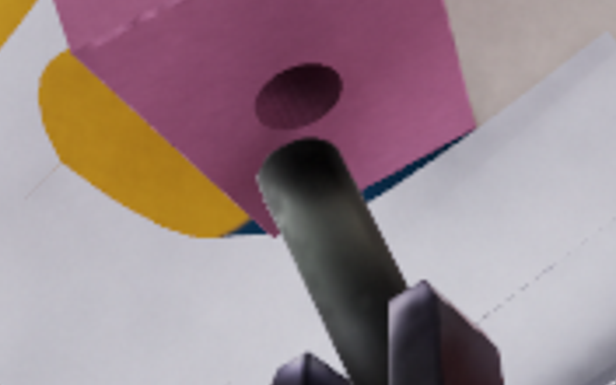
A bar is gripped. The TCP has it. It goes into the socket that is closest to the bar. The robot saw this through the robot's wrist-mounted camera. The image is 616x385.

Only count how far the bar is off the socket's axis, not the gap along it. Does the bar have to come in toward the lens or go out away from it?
in

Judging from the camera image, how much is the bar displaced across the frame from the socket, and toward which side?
6 mm toward the left

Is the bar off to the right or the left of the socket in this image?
The left

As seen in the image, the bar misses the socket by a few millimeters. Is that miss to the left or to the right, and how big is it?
To the left, 6 mm

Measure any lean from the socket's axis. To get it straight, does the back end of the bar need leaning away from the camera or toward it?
Toward the camera

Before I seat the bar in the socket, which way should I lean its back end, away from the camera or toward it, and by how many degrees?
Toward the camera, by 12 degrees.
